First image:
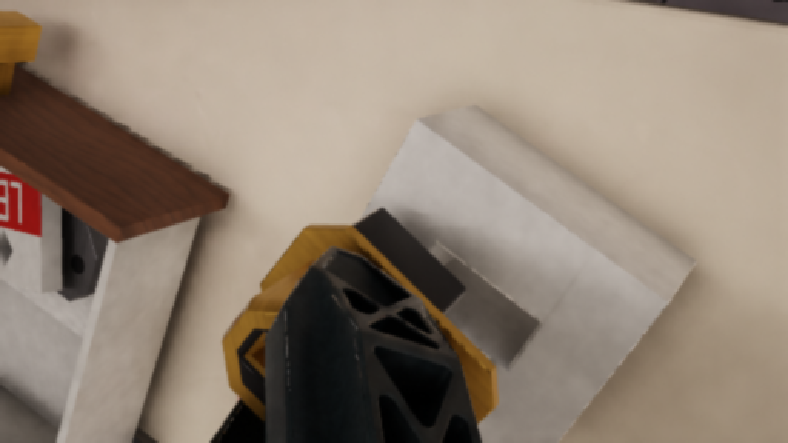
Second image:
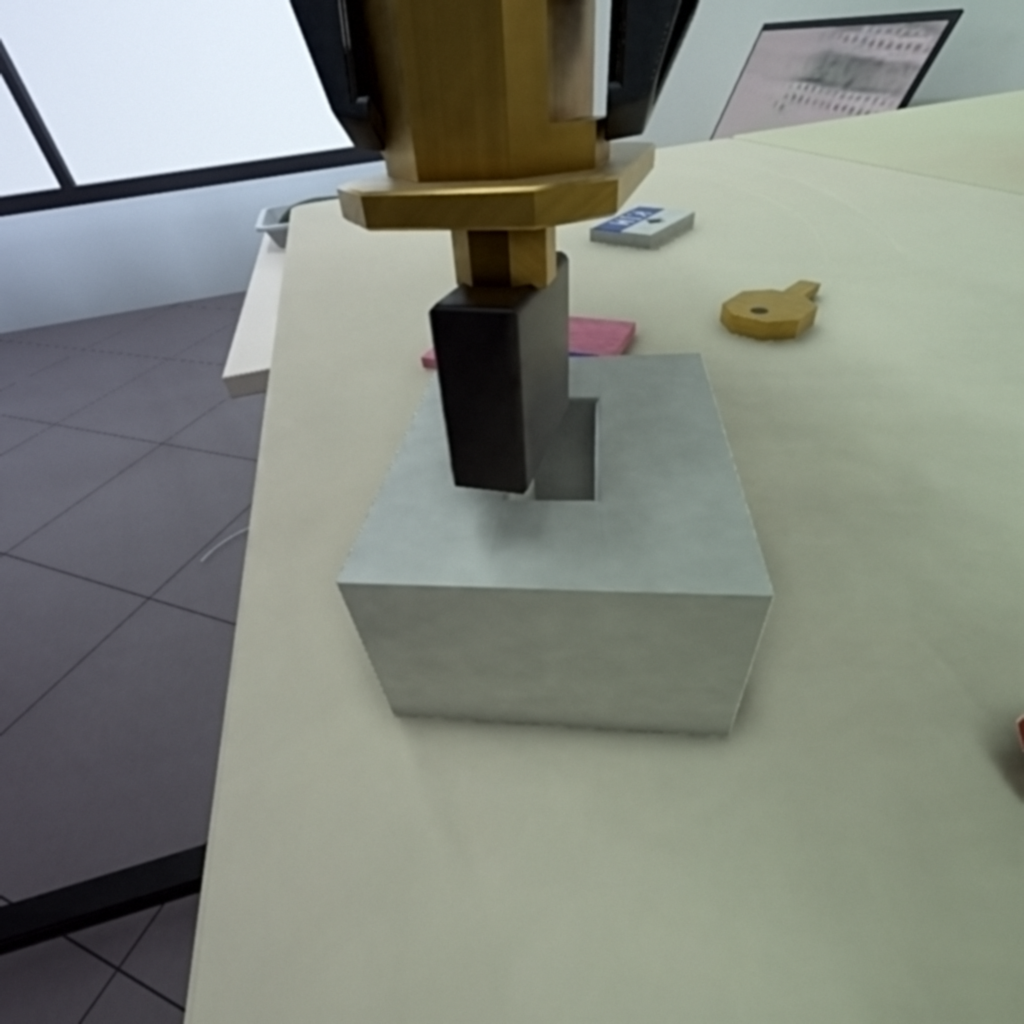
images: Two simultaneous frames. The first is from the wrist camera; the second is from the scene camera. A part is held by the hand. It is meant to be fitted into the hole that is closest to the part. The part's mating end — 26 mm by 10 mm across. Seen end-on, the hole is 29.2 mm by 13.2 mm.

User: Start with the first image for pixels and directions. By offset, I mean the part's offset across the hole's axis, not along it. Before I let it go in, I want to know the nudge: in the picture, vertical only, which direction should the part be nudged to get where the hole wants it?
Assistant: Down

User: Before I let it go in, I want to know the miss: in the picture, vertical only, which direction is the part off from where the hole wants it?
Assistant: Up

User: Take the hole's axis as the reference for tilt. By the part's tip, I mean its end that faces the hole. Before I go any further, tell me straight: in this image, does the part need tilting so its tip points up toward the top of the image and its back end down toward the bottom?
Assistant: No

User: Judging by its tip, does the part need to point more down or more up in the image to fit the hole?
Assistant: down

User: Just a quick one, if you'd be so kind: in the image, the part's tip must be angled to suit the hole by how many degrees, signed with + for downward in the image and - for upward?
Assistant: +3°

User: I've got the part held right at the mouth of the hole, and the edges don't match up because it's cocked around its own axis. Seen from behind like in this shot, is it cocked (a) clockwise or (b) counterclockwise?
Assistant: a

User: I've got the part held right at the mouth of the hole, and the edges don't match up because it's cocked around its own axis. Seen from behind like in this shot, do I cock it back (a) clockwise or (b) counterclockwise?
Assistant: b

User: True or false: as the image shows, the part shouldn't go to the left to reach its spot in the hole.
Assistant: True

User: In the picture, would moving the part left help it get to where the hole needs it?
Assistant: No

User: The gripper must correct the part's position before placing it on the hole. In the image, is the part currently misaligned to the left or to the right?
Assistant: To the left

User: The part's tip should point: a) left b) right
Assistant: b
